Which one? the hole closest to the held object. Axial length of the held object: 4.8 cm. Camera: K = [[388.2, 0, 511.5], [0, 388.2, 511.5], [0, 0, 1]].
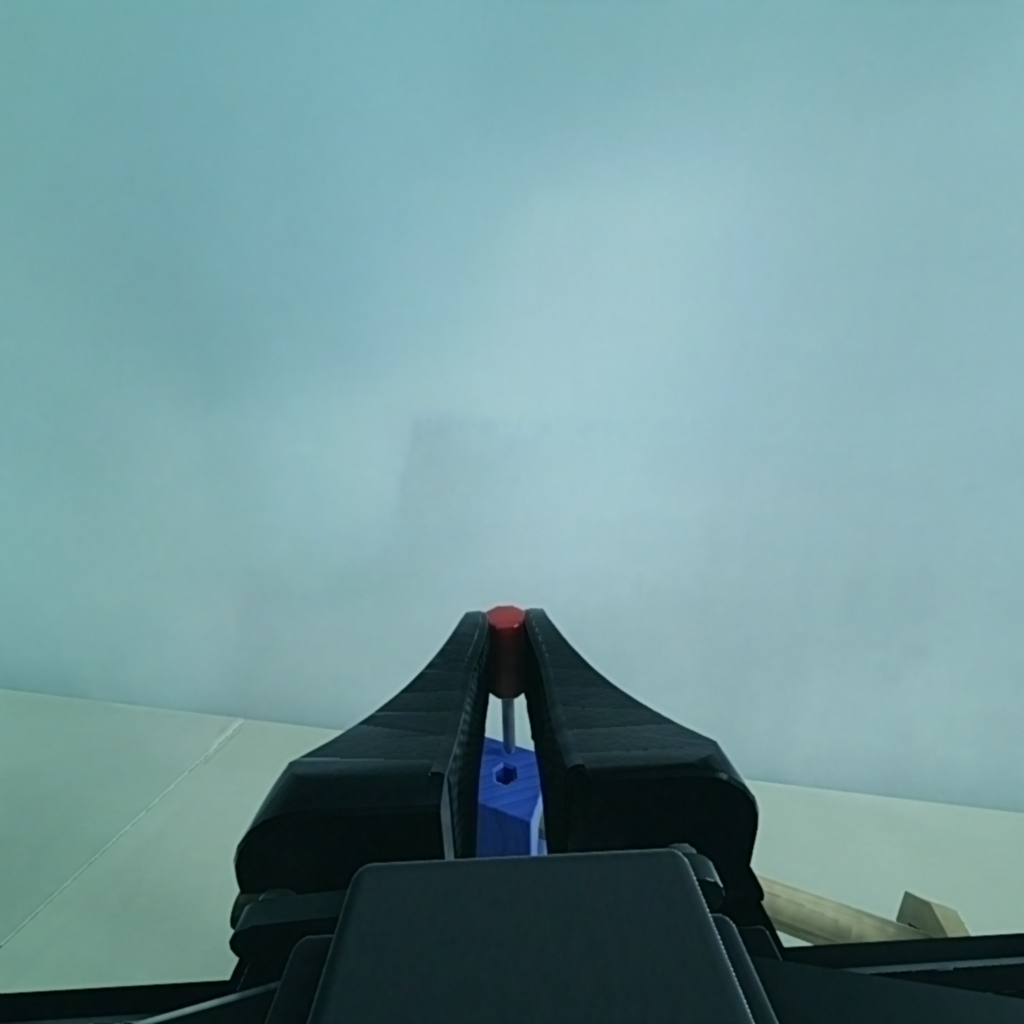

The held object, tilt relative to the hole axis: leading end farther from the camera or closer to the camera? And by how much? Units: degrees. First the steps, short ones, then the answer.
If it were straight, the held object would be seen about 44° from end-on
It's seen about 45° from end-on
Its tail end leans 45 - 44 = 1° farther from the camera, so its leading end points closer to the camera
=> Closer, 1 degree

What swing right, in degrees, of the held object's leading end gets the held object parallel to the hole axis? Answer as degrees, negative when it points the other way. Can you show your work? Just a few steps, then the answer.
Leading end at x=509, y=751
30 mm back along its center line: x=506, y=669
If it were straight, that would be at x=507, y=669
The difference has a component of 1.0 px left
At about 3.34 px/mm, that's 1.0 / 3.34 = 0.3 mm
Its tail end leans asin(0.3 / 30) = 1° that way, so its leading end points right
=> -1

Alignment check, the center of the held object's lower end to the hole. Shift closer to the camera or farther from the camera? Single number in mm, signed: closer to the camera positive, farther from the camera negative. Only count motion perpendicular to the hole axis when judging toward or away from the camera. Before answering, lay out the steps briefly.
Leading end at x=509, y=751, hole at x=505, y=773
Gap along the axis ≈ 1.2 mm
Pushed straight in, it lands at x=509, y=755
Its miss has a component of 18.4 px farther from the camera
Scale that way ≈ 2.82 px/mm
Offset = 18.4 / 2.82 = 6.5 mm
=> 6.5
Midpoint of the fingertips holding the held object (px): x=506, y=638
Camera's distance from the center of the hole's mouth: 14.2 cm
